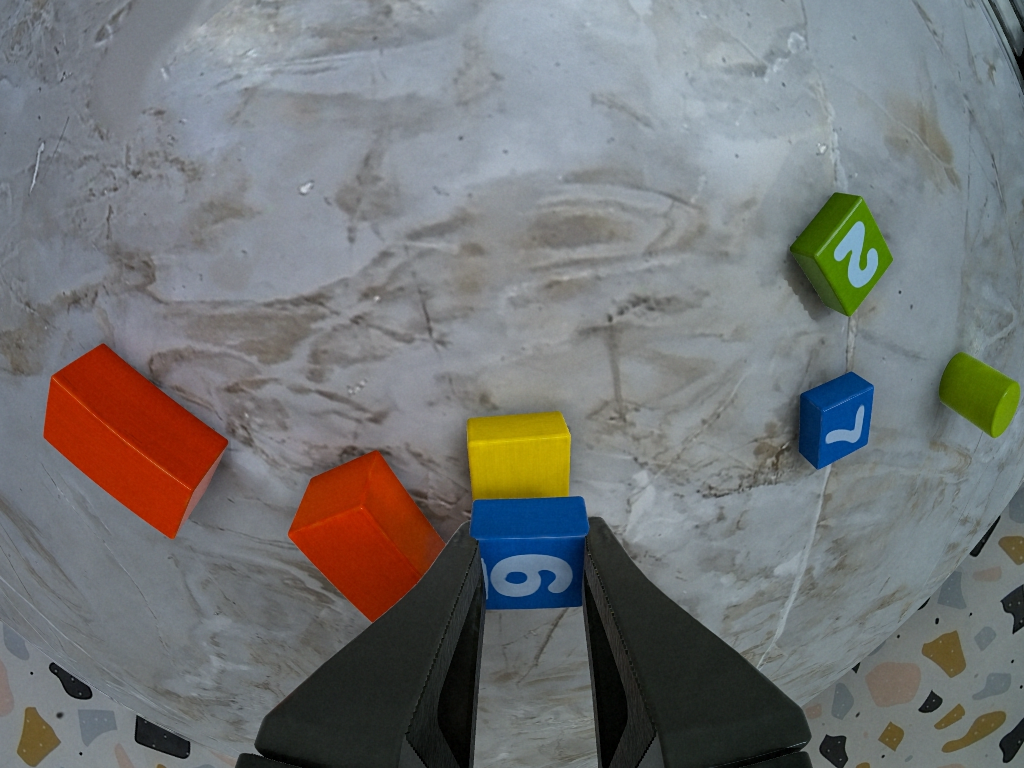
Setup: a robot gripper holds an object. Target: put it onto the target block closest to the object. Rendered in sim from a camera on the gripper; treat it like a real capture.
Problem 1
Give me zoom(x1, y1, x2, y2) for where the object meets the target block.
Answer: zoom(400, 450, 630, 680)
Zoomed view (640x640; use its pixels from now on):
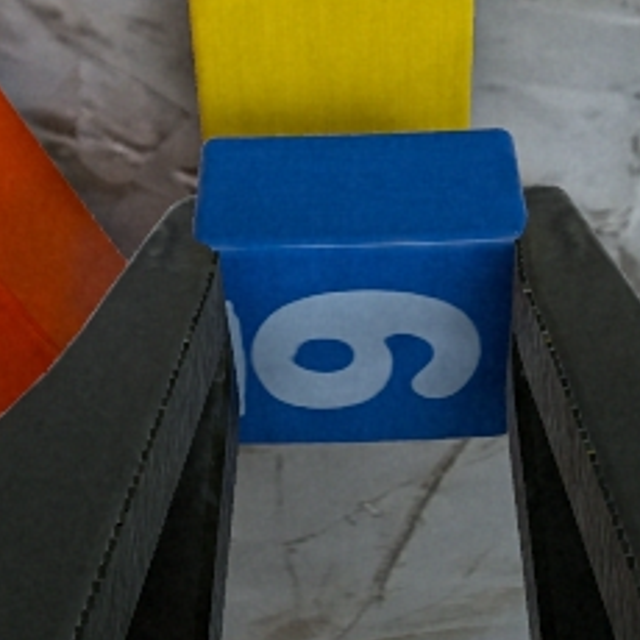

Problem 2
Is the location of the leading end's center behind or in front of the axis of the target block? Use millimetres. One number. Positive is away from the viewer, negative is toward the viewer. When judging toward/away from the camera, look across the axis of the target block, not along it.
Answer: 5.9

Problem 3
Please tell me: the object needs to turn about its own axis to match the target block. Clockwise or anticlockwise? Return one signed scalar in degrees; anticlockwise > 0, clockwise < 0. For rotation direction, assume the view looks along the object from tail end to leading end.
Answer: -0.3

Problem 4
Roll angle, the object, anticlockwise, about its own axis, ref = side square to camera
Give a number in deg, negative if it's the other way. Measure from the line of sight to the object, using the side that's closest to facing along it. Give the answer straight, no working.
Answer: -0.3

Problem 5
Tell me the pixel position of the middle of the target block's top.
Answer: [337, 87]

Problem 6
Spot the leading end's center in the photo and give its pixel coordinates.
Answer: [359, 238]

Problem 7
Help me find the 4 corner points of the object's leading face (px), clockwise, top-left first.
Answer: [200, 130], [512, 120], [498, 326], [225, 335]

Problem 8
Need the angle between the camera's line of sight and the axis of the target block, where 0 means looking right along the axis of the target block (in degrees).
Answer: 37.2°

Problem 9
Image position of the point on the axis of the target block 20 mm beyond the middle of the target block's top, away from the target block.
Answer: [362, 216]

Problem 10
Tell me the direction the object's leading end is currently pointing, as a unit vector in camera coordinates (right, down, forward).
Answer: [0.01, -0.44, 0.90]

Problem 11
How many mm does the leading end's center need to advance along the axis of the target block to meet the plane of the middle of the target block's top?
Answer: 16.5 mm

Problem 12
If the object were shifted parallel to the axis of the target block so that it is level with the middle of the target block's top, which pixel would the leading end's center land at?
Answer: [339, 132]

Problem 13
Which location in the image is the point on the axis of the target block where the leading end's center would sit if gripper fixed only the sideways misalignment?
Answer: [357, 192]

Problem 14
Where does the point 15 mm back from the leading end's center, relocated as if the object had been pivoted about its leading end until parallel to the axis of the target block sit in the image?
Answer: [381, 352]
